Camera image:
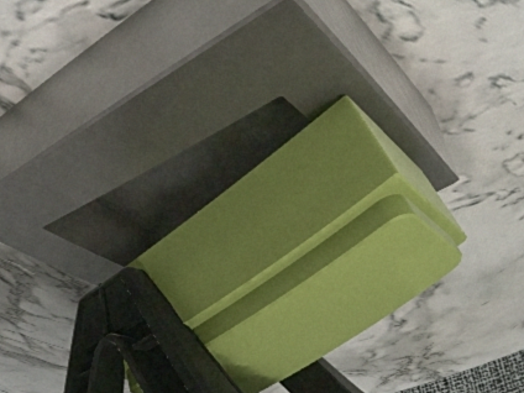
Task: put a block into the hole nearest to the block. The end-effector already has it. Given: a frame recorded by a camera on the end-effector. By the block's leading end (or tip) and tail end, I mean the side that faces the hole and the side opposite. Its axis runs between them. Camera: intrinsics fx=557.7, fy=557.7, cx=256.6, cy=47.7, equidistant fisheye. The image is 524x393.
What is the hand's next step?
Tilt the block's tail end 11° to the left and 8° further from the camera, pivoting on its leading end. Move the block 0.011 m to the left and 0.001 m further from the camera. Then slide it straight in.
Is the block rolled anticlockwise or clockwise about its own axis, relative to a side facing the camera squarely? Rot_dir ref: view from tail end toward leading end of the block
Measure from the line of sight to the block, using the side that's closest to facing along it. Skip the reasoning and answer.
anticlockwise
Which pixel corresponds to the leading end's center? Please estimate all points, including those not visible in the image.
(258, 235)
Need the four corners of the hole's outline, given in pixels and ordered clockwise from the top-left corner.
(41, 227), (281, 95), (373, 176), (146, 277)
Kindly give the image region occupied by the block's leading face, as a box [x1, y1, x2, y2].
[90, 93, 421, 328]
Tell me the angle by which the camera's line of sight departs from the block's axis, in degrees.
55°
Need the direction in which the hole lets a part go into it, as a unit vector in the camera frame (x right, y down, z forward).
[-0.09, -0.67, 0.74]
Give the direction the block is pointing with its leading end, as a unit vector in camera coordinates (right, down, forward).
[-0.28, -0.53, 0.80]
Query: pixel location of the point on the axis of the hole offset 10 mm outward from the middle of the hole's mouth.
(200, 251)
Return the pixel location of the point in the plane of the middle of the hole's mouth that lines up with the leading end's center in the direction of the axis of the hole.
(254, 201)
